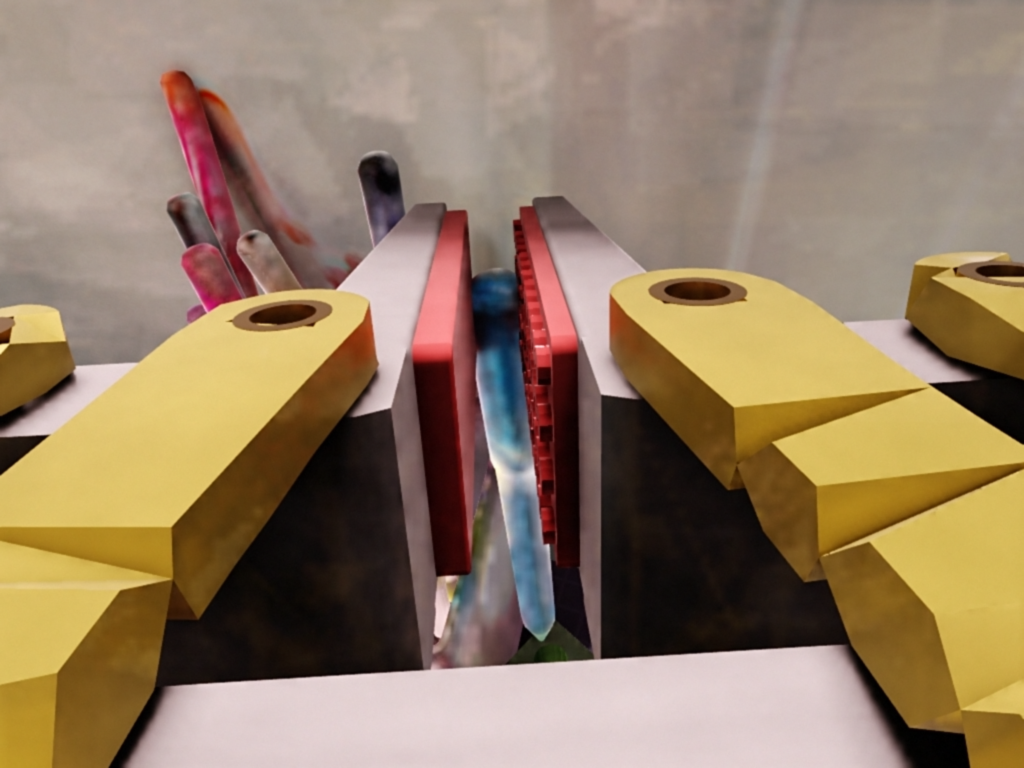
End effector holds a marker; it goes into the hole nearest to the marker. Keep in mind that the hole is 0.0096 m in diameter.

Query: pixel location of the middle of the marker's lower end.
(541, 638)
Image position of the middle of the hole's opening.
(550, 661)
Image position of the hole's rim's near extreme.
(553, 679)
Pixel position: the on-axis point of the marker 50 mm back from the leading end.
(530, 551)
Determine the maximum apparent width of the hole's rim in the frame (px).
35 px
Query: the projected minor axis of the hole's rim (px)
34 px
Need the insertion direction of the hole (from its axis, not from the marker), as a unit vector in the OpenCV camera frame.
[0.09, 0.63, 0.77]
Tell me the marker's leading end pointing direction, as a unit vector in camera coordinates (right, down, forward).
[0.08, 0.65, 0.76]
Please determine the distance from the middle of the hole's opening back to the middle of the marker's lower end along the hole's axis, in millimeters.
7.1 mm
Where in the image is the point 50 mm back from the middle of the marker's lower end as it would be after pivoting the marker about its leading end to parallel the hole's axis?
(528, 555)
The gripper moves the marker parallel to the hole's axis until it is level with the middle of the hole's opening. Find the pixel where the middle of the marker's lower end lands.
(542, 647)
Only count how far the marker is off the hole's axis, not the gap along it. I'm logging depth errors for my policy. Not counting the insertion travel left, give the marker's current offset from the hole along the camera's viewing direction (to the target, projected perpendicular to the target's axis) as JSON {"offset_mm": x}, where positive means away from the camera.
{"offset_mm": 4.2}
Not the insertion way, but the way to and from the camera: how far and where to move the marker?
4.2 mm closer to the camera
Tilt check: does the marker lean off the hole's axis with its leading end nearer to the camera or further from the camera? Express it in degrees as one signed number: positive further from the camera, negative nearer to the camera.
-1
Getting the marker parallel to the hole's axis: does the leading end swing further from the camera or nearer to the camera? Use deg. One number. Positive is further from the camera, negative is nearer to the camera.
+1
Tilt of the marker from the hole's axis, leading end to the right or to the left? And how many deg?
left, 1°
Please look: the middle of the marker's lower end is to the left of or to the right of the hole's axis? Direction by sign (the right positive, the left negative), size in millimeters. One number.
-1.7
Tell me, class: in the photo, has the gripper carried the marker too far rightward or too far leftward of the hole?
It has carried it too far leftward.
